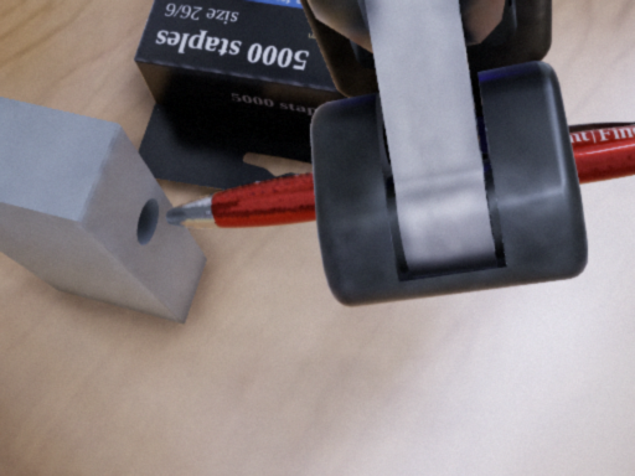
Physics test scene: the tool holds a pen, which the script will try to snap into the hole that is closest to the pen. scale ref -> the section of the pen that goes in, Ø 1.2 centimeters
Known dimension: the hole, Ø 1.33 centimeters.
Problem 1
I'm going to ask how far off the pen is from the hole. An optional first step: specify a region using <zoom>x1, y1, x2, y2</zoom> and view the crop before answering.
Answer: <zoom>100, 110, 340, 350</zoom>
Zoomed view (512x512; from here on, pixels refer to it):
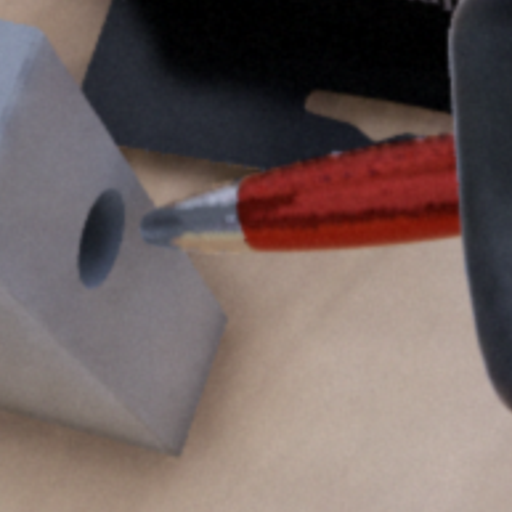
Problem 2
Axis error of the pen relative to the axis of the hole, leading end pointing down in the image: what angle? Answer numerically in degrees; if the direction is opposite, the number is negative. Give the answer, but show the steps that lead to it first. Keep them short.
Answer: Leading end at (145, 230)
30 mm back along its center line: (363, 197)
If it were straight, that would be at (365, 284)
The difference has a component of 82.5 px up in the image
At about 7.94 px/mm, that's 82.5 / 7.94 = 10.4 mm
Its tail end leans asin(10.4 / 30) = 20° that way, so its leading end points down in the image
Answer: 20
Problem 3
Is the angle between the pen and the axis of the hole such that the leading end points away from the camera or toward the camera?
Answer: Away
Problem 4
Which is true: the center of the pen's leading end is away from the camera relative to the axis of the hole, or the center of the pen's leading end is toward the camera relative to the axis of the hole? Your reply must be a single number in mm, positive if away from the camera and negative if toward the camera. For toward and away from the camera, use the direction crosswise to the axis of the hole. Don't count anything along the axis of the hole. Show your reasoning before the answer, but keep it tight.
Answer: Leading end at (145, 230), hole at (102, 238)
Gap along the axis ≈ 3.0 mm
Pushed straight in, it lands at (123, 224)
Its miss has a component of 17.1 px away from the camera
Scale that way ≈ 2.95 px/mm
Offset = 17.1 / 2.95 = 5.8 mm
Answer: 5.8
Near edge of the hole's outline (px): (81, 233)
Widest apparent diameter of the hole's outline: 104 px
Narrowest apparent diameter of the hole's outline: 40 px
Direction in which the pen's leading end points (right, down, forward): [-0.96, 0.13, 0.24]
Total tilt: 21°
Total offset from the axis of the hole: 6.3 mm
